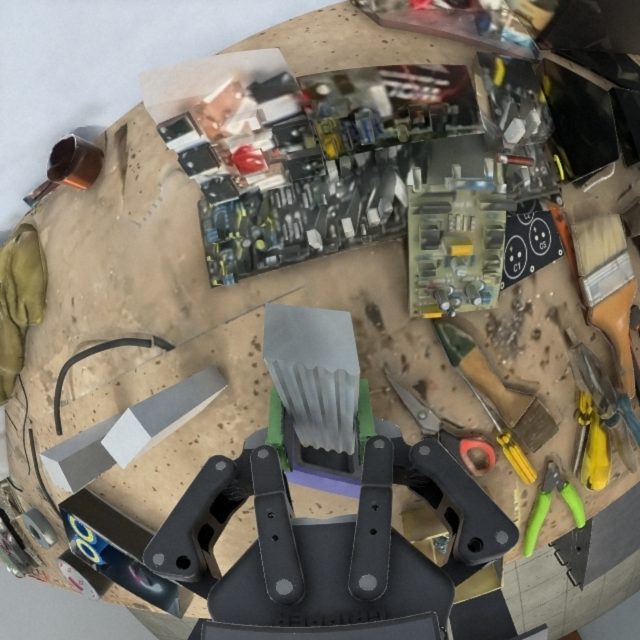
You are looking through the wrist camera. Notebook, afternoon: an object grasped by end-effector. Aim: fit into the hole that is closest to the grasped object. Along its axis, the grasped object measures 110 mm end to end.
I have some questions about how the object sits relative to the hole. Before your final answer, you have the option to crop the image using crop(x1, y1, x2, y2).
crop(200, 250, 470, 520)
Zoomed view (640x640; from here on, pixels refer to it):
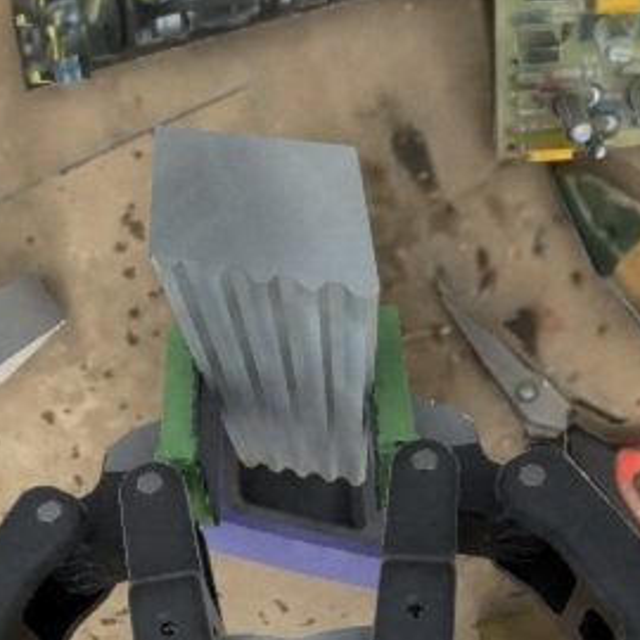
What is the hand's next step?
Swing the object's rear end 7.2 deg right and 15.3 deg farther from the camera, pivoting on its leading end. Move the object 3 mm right and 9 mm closer to the camera. Then push it straight in.
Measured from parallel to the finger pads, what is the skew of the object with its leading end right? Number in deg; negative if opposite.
0.0
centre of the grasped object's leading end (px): (297, 428)
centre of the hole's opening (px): (298, 471)
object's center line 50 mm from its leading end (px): (283, 358)
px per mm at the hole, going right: 3.5
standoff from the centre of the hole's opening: 7 mm
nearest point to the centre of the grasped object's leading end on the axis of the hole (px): (301, 458)
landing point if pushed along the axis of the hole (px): (294, 441)
